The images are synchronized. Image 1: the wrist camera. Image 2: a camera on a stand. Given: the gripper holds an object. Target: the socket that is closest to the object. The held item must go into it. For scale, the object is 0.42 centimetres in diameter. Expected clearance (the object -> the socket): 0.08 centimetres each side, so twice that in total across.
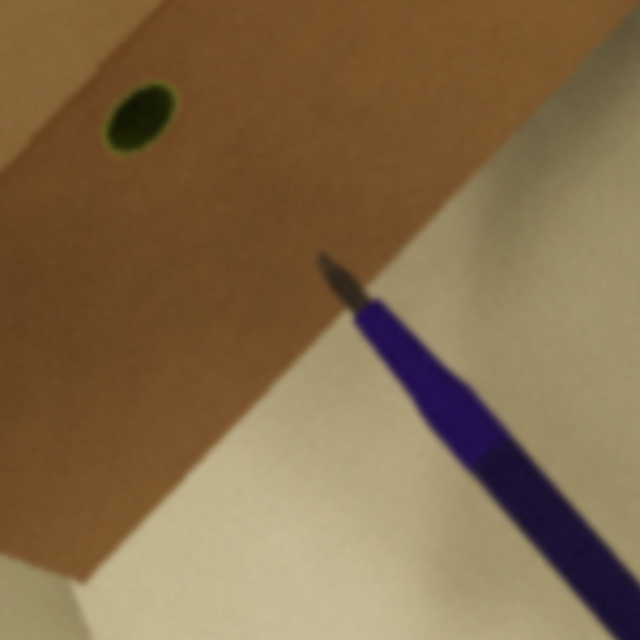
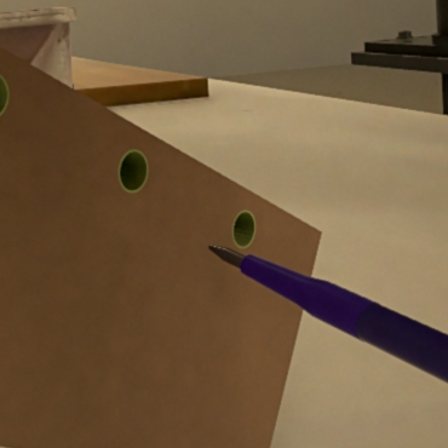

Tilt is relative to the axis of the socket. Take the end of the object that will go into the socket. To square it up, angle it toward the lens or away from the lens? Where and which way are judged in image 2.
Toward the lens

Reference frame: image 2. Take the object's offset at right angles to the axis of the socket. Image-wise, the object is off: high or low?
Low

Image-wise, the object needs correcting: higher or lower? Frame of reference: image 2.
Higher

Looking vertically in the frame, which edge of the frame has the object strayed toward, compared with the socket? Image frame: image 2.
The bottom edge

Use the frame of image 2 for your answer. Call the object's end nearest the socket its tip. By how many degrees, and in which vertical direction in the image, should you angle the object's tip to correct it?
9° down

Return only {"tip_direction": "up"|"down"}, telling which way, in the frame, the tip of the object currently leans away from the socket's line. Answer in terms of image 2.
{"tip_direction": "up"}

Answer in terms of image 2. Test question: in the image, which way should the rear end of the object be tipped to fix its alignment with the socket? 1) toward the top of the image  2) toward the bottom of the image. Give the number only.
1
